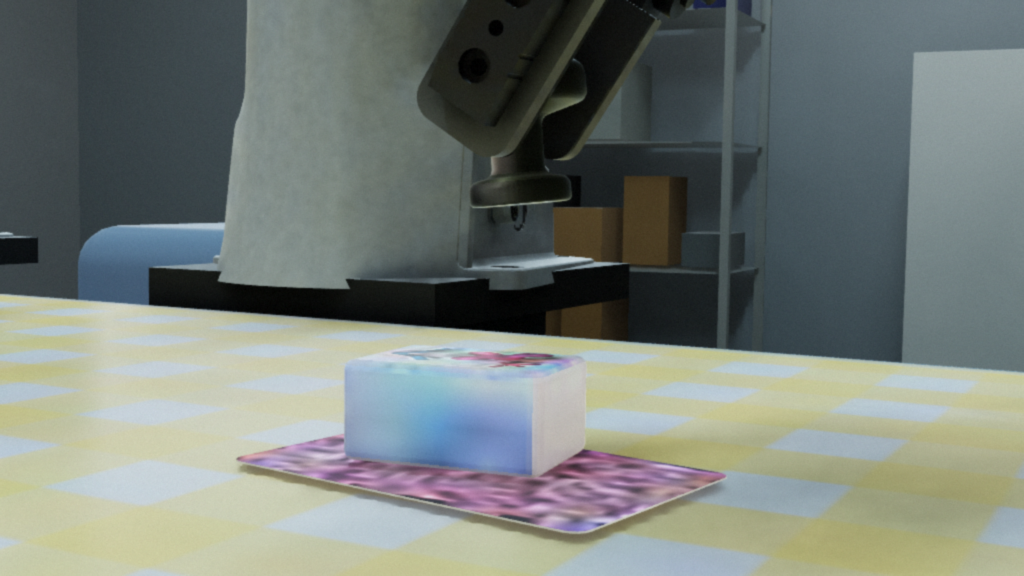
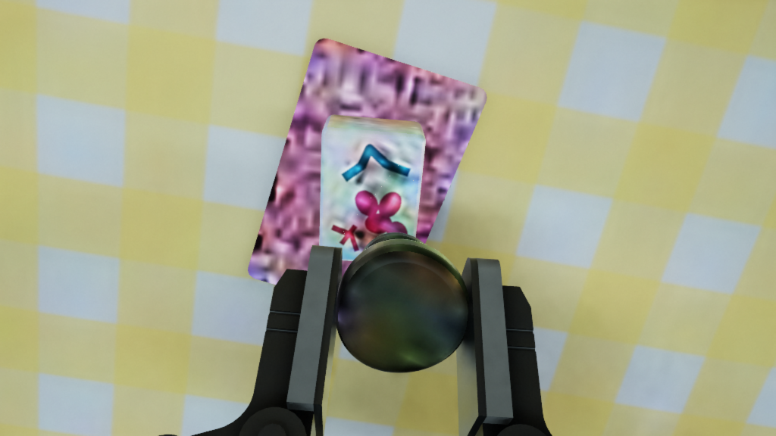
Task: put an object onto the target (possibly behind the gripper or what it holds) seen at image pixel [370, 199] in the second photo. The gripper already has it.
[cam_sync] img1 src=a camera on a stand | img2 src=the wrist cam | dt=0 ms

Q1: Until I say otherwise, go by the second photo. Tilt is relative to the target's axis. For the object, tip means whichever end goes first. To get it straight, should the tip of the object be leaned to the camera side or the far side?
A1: Lean it 6° to the camera side.

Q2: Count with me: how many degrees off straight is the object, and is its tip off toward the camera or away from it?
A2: 6 degrees, away from the camera.

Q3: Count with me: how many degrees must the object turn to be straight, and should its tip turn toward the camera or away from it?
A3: 6 degrees, toward the camera.

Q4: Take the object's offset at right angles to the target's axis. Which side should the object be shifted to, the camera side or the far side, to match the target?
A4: The camera side, 9 mm.

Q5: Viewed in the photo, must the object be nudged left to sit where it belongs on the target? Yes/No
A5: Yes
